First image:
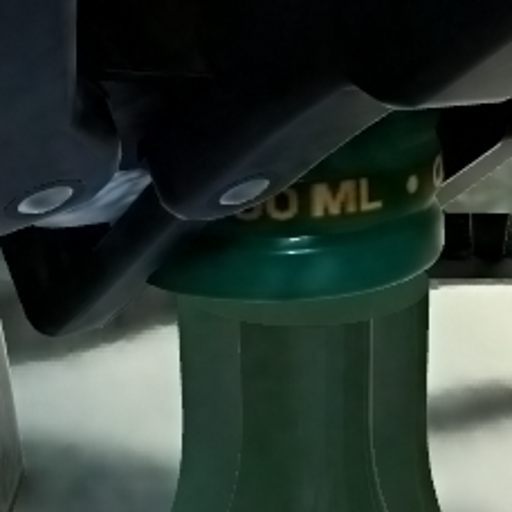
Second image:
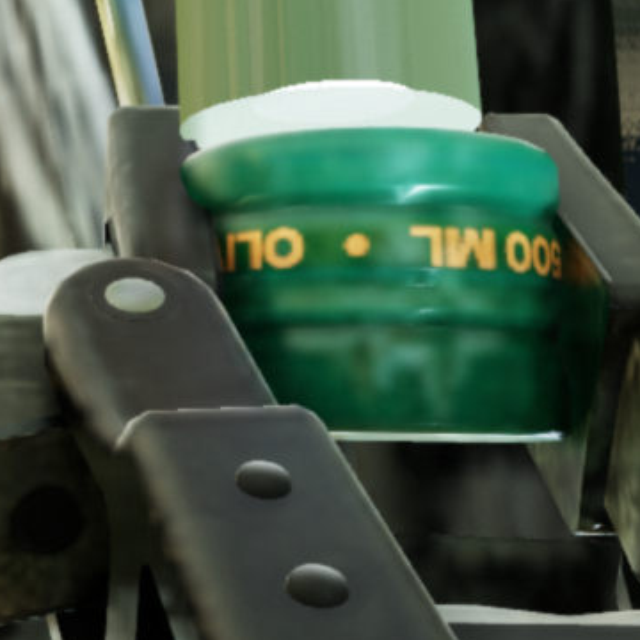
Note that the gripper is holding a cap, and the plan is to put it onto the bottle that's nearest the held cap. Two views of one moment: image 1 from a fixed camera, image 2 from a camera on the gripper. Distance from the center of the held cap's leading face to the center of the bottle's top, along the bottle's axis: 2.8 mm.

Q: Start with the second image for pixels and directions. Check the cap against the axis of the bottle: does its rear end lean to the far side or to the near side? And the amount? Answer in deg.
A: Far side, 4°
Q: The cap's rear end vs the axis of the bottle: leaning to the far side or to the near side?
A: Far side
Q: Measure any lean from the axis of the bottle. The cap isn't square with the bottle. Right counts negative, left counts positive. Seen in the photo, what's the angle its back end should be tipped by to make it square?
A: -2°
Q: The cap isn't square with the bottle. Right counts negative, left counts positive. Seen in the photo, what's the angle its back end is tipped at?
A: 2°
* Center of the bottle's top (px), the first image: (303, 281)
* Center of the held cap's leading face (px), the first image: (284, 261)
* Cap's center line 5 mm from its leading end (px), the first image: (282, 210)
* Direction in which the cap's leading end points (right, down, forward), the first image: [0.02, 0.92, 0.39]
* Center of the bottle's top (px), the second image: (328, 127)
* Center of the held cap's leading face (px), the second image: (363, 157)
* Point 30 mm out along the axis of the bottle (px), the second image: (349, 488)
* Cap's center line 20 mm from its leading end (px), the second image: (371, 398)
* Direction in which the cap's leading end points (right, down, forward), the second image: [0.02, -0.97, 0.23]
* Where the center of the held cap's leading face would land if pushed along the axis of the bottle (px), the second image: (361, 125)
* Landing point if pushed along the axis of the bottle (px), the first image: (284, 288)
